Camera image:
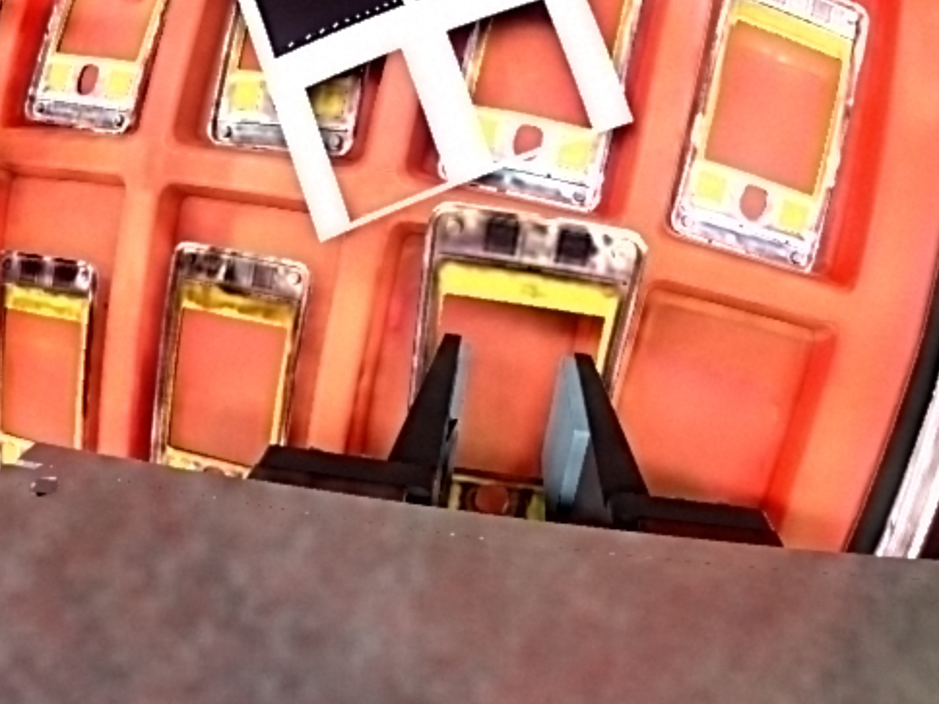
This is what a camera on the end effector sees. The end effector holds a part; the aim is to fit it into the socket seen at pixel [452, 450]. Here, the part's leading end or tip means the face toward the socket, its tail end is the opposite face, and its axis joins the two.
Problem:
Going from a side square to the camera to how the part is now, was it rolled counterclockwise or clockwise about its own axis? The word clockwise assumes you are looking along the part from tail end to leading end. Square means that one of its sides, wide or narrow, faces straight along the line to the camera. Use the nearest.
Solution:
Clockwise
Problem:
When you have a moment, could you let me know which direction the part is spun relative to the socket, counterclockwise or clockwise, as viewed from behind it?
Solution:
Counterclockwise
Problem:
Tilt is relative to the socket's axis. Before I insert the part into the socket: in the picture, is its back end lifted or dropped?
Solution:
Dropped
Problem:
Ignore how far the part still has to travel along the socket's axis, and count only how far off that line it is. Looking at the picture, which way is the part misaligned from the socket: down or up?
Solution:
Up
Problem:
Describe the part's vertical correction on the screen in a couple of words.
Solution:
Move it down
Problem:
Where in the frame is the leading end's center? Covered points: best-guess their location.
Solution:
(508, 399)
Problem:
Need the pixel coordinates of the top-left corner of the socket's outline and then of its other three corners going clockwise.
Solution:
(387, 217), (607, 263), (512, 649), (324, 609)
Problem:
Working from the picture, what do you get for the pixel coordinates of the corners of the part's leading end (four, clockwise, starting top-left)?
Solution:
(432, 197), (648, 232), (566, 554), (398, 533)
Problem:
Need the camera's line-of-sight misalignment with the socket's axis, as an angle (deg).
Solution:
17°
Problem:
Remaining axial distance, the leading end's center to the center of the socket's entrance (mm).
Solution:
29.4 mm
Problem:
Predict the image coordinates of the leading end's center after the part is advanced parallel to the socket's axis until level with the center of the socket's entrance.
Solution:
(509, 378)
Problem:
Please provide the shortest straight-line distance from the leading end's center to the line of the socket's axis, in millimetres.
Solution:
27.6 mm
